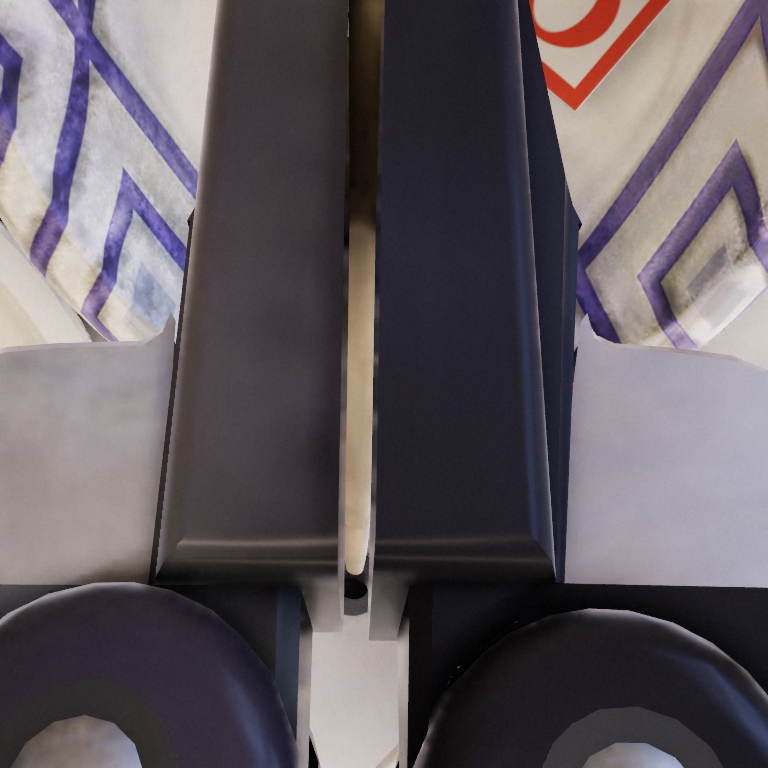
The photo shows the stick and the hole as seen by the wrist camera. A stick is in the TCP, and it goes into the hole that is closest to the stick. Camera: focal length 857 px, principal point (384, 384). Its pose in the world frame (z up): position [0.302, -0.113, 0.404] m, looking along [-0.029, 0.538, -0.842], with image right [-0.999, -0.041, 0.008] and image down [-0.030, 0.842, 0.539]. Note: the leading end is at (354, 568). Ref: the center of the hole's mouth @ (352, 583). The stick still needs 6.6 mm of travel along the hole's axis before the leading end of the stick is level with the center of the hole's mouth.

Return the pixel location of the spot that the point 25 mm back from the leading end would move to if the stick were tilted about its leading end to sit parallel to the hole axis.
(355, 545)

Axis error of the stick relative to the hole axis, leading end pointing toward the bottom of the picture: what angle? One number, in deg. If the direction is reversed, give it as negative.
-0.7

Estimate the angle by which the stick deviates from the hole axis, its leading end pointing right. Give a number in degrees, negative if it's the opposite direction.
0.0

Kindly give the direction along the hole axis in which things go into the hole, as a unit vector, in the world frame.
[0.00, 0.82, -0.57]

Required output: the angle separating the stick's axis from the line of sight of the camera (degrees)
9.8

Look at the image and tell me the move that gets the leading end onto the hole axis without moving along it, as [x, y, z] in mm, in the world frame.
[0.4, 1.4, 2.0]

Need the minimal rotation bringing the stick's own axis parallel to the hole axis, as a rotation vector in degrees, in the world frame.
[1, 0, 0]

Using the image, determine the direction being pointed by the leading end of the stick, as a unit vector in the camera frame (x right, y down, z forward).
[-0.04, 0.37, 0.93]

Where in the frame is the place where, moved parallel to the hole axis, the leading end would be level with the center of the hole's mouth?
(354, 573)

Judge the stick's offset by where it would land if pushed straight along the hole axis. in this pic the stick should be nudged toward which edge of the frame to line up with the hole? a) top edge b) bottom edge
b
